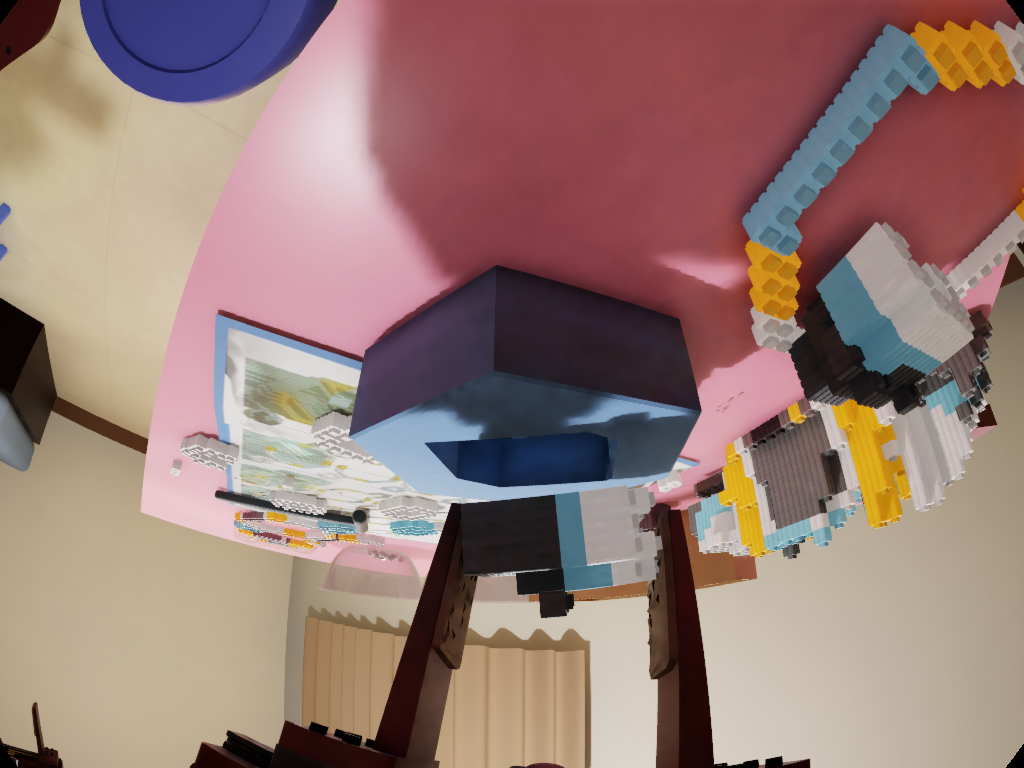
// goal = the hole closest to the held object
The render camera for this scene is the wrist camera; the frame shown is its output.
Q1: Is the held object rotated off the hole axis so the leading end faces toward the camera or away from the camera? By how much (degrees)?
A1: Toward, 3°
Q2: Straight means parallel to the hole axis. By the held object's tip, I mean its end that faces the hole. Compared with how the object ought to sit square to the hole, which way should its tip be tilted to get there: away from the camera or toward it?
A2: Away from the camera
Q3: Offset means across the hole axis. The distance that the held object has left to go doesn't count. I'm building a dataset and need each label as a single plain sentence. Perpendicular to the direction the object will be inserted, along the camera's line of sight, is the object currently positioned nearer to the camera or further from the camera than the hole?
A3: It is positioned further from the camera.
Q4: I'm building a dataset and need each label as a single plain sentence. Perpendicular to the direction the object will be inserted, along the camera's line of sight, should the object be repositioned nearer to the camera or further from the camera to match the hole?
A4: It should be repositioned nearer to the camera.
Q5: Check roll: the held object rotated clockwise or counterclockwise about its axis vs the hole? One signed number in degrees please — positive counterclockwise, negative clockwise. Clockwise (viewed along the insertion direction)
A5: 0
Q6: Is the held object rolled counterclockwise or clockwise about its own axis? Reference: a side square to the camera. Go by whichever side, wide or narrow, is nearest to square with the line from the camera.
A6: Counterclockwise
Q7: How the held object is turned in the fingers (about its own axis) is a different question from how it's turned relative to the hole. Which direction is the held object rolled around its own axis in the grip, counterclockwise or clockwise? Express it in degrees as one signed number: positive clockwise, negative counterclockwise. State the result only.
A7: -1
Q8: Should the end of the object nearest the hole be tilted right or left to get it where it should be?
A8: right
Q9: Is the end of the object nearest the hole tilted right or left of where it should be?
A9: left
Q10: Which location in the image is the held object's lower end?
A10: [562, 507]
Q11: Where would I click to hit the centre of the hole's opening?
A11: [529, 465]
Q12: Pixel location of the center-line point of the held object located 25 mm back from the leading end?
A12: [571, 596]
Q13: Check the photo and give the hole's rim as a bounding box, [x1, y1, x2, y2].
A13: [424, 433, 616, 486]
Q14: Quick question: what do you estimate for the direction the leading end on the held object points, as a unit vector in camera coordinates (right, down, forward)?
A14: [-0.07, -0.89, 0.45]
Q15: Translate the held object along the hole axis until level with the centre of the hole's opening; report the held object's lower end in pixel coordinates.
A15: [560, 466]
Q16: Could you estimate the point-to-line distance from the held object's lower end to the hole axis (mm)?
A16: 9.1 mm
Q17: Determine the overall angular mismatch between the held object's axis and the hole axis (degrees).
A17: 5°
